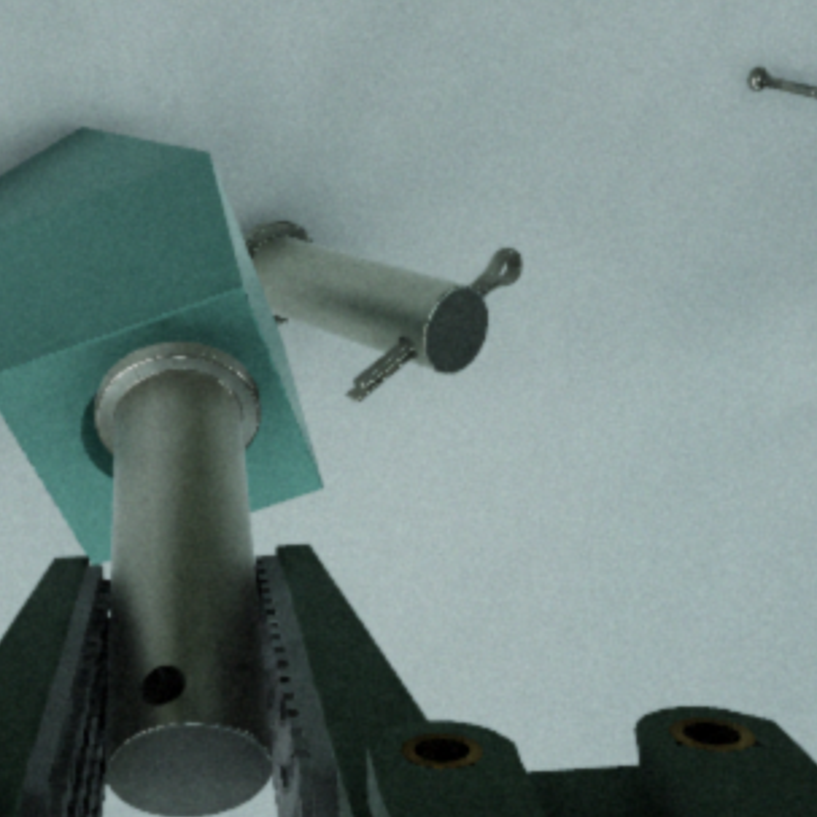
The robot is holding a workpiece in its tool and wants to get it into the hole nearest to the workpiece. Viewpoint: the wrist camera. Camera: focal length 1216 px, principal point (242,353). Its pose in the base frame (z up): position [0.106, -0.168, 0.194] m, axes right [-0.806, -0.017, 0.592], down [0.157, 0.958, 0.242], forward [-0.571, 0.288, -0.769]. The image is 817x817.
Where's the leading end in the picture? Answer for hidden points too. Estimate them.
(177,404)
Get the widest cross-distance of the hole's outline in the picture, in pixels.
167 px
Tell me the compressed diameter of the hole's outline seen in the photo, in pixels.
126 px
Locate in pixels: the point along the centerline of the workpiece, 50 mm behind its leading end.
(186,663)
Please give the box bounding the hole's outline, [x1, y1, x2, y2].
[81, 361, 246, 489]
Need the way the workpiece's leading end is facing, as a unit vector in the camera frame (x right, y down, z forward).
[-0.06, -0.61, 0.79]
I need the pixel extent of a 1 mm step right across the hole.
5.9
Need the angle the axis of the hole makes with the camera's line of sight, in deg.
40°
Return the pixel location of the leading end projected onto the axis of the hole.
(169,465)
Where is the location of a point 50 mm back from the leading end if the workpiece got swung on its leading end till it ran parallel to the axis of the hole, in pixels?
(216,655)
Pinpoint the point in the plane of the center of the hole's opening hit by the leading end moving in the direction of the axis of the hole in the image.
(172,368)
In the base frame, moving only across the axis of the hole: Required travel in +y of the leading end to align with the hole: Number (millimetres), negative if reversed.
11.9
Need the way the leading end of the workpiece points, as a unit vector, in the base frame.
[-0.50, -0.36, -0.79]
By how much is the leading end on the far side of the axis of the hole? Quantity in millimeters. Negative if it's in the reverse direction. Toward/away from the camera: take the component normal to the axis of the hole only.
-12.4
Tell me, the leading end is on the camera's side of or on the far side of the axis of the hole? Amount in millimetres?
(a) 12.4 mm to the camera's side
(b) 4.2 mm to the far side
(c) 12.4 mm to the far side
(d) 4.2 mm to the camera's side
a
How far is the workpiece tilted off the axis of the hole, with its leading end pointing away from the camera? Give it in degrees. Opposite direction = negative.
-1
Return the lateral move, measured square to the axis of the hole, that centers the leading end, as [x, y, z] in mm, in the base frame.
[-1.2, 11.9, -4.2]
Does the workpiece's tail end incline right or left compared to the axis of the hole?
Left
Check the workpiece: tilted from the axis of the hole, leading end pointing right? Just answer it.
Yes
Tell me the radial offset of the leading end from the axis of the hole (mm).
12.7 mm
